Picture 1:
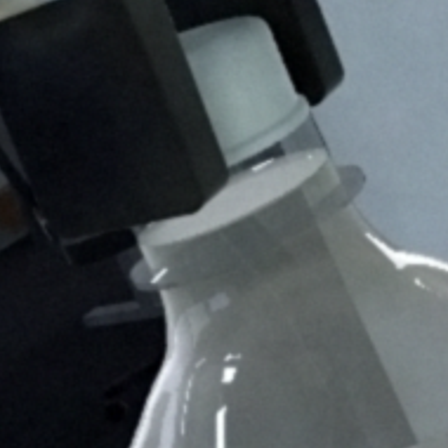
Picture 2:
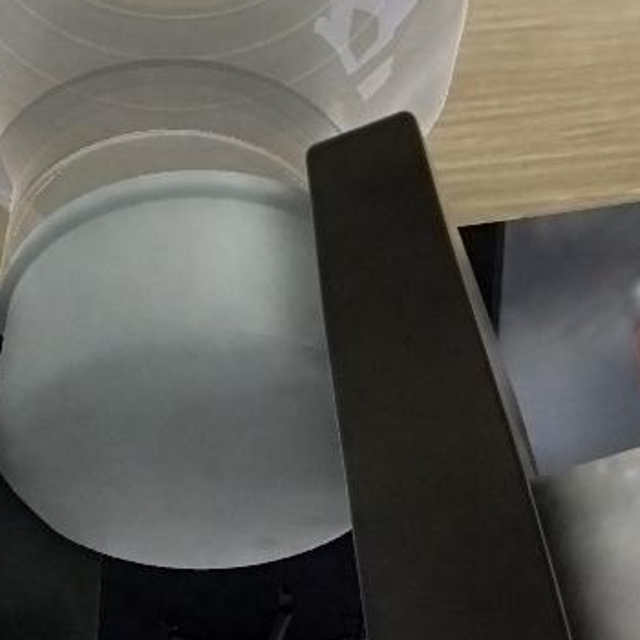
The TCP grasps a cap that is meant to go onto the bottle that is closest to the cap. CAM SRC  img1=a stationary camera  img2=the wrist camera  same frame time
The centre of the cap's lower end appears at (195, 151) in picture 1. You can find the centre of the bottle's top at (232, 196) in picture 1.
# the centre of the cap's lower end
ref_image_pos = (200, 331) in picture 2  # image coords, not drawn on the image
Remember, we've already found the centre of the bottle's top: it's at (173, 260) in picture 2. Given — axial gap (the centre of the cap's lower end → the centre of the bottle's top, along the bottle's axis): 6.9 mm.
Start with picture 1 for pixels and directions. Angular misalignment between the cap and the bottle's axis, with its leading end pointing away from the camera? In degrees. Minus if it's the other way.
3

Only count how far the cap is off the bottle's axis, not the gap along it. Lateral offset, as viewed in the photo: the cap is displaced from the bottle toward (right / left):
Left

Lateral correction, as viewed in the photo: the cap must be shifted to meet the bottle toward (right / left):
Right

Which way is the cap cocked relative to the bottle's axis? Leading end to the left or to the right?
left

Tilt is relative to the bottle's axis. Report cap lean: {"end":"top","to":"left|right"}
{"end":"top","to":"right"}

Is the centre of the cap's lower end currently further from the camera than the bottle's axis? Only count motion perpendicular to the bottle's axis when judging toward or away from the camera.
no

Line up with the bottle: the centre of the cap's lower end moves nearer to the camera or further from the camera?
further

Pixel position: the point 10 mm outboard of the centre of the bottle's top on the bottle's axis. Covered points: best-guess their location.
(197, 121)

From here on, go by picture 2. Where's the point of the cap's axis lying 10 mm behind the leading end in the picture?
(200, 445)

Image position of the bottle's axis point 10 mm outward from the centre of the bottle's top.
(174, 366)

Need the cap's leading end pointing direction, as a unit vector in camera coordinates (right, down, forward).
[-0.03, -0.58, 0.81]

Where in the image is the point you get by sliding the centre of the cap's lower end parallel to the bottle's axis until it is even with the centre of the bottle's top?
(198, 260)

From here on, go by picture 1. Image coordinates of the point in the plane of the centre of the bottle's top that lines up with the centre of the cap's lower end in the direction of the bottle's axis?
(220, 203)
